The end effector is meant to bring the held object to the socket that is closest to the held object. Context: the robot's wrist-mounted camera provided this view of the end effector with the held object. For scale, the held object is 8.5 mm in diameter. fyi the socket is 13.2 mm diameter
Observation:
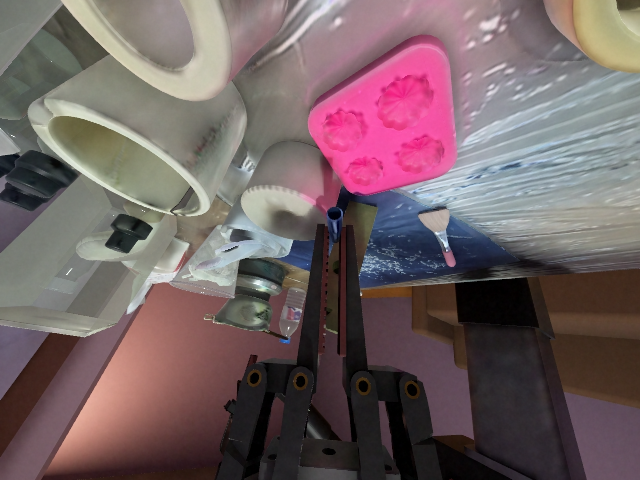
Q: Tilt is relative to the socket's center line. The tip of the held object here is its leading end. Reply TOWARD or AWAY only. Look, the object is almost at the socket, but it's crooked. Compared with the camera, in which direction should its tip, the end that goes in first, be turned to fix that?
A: TOWARD
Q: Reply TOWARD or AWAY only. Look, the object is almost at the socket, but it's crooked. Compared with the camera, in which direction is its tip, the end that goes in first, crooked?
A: AWAY
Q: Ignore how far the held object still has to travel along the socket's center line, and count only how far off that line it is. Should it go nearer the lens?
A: Yes
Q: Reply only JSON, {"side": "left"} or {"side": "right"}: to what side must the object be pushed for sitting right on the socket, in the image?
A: {"side": "right"}
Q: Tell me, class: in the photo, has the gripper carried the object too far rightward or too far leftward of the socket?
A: It has carried it too far leftward.
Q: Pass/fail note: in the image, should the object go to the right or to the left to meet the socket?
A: To the right
